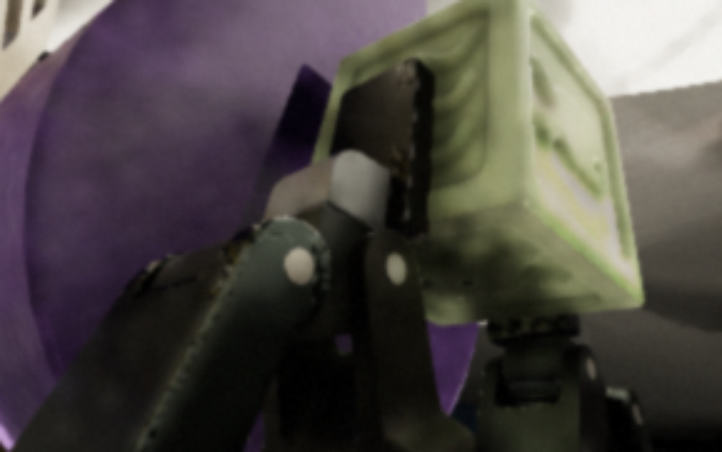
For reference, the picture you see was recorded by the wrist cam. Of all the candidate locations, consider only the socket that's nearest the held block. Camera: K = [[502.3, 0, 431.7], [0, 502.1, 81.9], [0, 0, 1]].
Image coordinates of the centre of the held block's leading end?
[388, 191]

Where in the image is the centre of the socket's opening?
[346, 190]

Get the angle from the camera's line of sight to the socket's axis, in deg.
46 deg

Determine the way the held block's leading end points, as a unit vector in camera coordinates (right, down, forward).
[-0.80, 0.32, 0.51]

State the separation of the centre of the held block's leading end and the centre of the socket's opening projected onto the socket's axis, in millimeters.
15 mm

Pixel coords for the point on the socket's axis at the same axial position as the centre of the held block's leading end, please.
[385, 179]

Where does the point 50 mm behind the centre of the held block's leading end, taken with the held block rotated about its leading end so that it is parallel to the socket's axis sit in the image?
[563, 144]

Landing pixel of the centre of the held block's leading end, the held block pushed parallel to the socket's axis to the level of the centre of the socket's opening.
[348, 201]

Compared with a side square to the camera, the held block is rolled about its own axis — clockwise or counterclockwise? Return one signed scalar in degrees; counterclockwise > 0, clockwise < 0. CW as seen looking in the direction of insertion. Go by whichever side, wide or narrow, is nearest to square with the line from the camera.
-35

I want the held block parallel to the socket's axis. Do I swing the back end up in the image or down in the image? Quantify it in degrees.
Down, 1 deg

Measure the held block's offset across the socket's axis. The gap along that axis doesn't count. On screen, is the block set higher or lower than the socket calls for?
lower

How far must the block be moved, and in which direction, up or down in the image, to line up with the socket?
3 mm up
